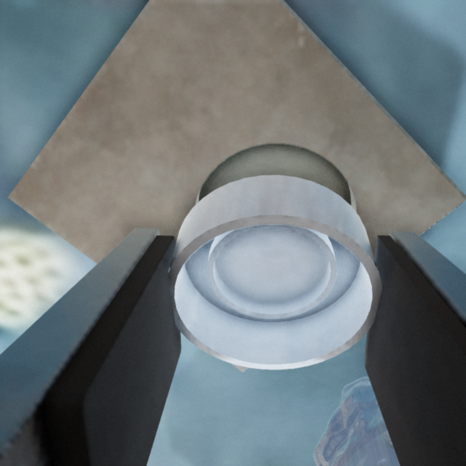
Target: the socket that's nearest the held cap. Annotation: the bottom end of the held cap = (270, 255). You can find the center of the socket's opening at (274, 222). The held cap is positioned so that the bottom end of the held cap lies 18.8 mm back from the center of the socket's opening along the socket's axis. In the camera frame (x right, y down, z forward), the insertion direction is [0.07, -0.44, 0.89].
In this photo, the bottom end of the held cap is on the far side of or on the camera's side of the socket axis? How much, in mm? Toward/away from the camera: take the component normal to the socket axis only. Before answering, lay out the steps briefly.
Leading end at (270, 255), socket at (274, 222)
Gap along the axis ≈ 18.8 mm
Pushed straight in, it lands at (270, 213)
Its miss has a component of 9.7 px towards the camera
Scale that way ≈ 4.13 px/mm
Offset = 9.7 / 4.13 = 2.3 mm
=> camera's side, 2.3 mm
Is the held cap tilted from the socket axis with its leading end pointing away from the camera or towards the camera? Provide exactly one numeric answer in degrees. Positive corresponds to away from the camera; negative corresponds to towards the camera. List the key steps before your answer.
If it were straight, the held cap would be seen about 29° from end-on
It's seen about 39° from end-on
Its tail end leans 39 - 29 = 10° away from the camera, so its leading end points towards the camera
=> -10
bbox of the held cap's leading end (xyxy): [177, 171, 367, 319]
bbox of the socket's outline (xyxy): [193, 143, 356, 290]
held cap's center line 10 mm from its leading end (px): (271, 294)
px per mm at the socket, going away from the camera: 4.1
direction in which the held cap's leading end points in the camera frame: [0.06, -0.60, 0.80]
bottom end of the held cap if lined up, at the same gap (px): (275, 266)
